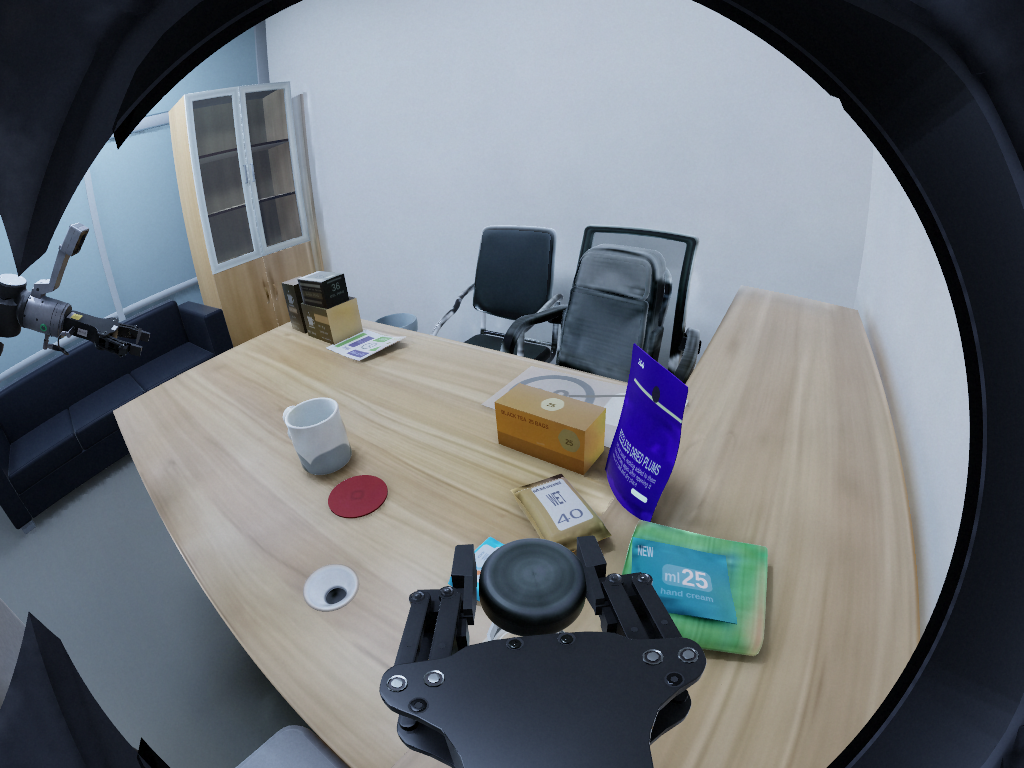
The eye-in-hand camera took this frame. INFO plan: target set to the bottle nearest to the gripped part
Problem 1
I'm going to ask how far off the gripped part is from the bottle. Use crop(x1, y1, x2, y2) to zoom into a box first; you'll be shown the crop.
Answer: crop(390, 488, 670, 768)
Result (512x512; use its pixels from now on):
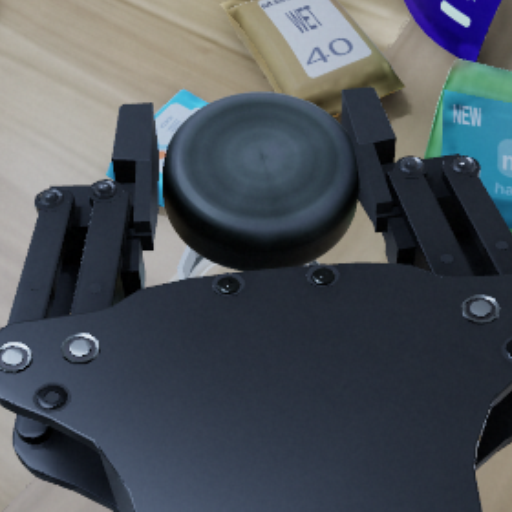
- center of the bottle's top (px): (242, 269)
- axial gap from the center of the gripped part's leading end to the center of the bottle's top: 55.0 mm
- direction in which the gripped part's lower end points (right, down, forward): [-0.01, 0.88, 0.48]
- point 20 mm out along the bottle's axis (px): (238, 232)
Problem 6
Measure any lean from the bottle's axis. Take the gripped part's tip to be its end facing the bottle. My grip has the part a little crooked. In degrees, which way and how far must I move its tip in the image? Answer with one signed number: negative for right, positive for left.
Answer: -4.3°
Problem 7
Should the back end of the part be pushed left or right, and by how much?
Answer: Left, 4.3°
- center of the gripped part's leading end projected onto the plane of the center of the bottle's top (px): (267, 304)
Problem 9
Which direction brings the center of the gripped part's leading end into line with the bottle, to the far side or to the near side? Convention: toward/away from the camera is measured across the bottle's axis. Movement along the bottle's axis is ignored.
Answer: far side
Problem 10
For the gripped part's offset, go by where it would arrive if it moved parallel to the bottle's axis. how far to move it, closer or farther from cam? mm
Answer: farther, 11.8 mm
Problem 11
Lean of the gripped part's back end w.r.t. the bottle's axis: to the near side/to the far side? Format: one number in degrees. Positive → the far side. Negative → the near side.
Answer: 0.4
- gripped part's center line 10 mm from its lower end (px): (262, 165)
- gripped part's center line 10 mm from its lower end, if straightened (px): (258, 165)
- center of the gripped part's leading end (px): (260, 192)
